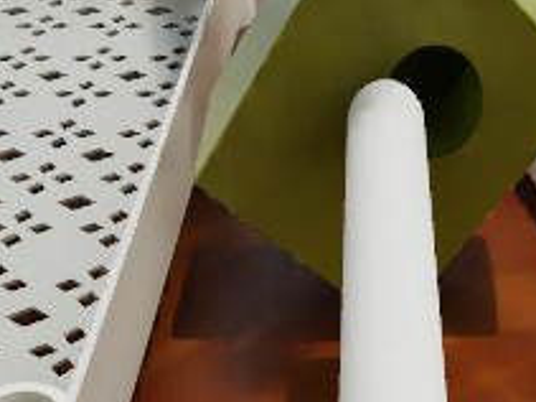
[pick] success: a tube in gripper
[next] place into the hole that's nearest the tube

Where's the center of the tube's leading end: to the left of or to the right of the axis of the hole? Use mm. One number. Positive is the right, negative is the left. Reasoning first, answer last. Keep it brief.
Leading end at (385, 123), hole at (433, 104)
Gap along the axis ≈ 8.0 mm
Pushed straight in, it lands at (385, 106)
Its miss has a component of 48.3 px to the left
Scale that way ≈ 4.78 px/mm
Offset = 48.3 / 4.78 = 10.1 mm
Final answer: -10.1
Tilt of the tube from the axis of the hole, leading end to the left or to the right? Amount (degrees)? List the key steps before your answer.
Leading end at (385, 123)
50 mm back along its center line: (389, 249)
If it were straight, that would be at (391, 252)
The difference has a component of 1.6 px to the left
At about 5.76 px/mm, that's 1.6 / 5.76 = 0.3 mm
Its tail end leans asin(0.3 / 50) = 0° that way
Final answer: 0°
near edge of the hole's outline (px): (430, 45)
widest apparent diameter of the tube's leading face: 86 px
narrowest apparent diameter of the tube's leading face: 76 px
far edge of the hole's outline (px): (436, 158)
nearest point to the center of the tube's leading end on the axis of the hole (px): (435, 121)
